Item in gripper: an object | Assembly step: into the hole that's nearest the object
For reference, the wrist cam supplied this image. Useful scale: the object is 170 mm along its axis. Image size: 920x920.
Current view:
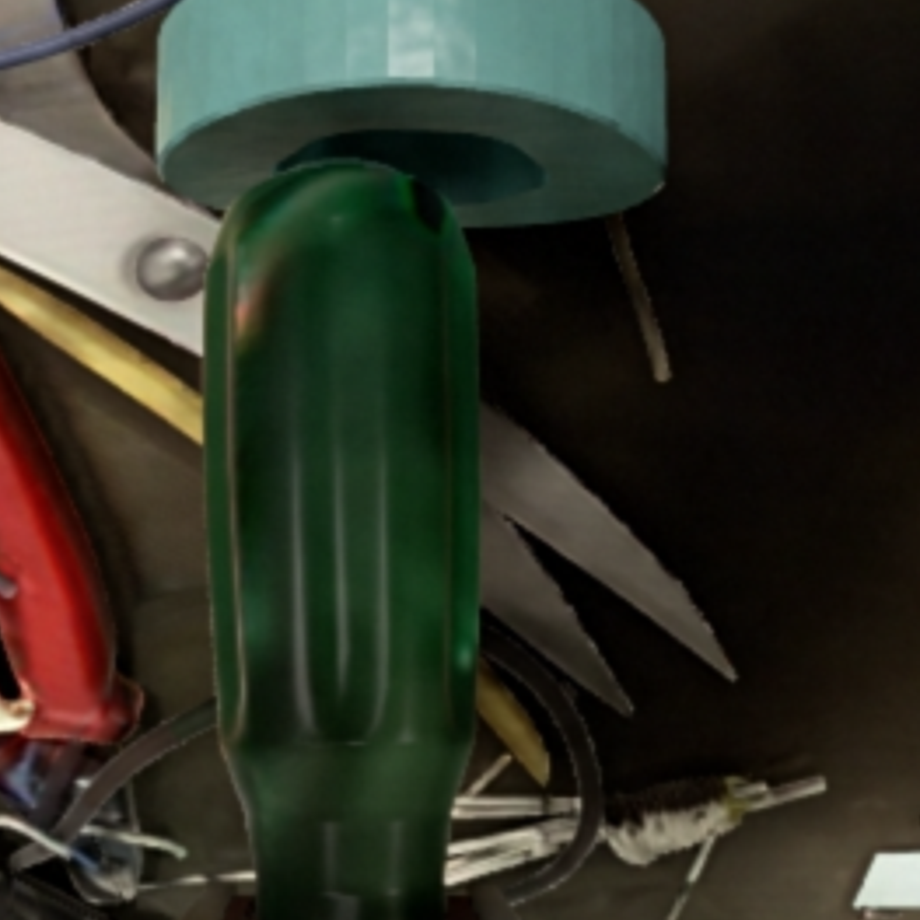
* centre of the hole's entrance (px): (411, 171)
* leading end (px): (340, 187)
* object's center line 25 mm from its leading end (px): (341, 376)
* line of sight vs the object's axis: 55°
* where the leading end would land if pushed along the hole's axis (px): (340, 146)
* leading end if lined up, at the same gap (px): (411, 209)
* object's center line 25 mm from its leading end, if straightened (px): (340, 391)
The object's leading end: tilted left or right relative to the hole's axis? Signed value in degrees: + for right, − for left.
-1
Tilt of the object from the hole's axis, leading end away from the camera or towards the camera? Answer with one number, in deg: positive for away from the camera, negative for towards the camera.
+17
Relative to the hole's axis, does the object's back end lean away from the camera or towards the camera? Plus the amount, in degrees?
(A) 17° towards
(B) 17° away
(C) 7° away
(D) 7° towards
A
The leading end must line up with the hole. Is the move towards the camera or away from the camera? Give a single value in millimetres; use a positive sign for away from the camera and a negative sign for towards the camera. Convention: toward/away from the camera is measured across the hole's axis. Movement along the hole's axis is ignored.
+10
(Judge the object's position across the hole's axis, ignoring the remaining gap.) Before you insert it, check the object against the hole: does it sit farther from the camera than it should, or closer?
Closer
